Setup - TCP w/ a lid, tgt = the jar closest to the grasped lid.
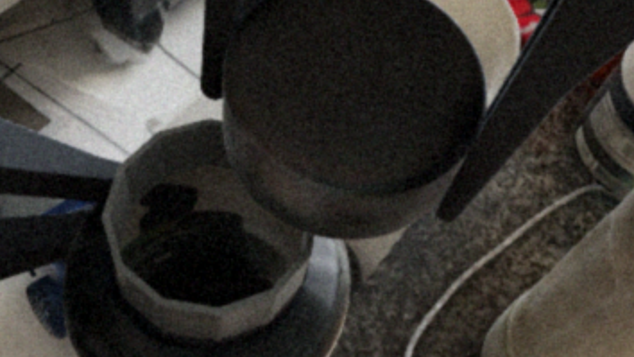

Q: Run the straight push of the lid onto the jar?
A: Not yet. Shift the lid 22 mm to the left and 16 mm nearer to the camera. Then guide it straight on.
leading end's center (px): (343, 130)
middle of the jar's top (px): (213, 208)
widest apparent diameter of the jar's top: 215 px
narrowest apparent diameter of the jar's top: 191 px
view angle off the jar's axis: 25.5°
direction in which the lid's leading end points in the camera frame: [-0.13, 0.53, 0.84]
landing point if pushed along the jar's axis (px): (336, 154)
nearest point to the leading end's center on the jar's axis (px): (213, 186)
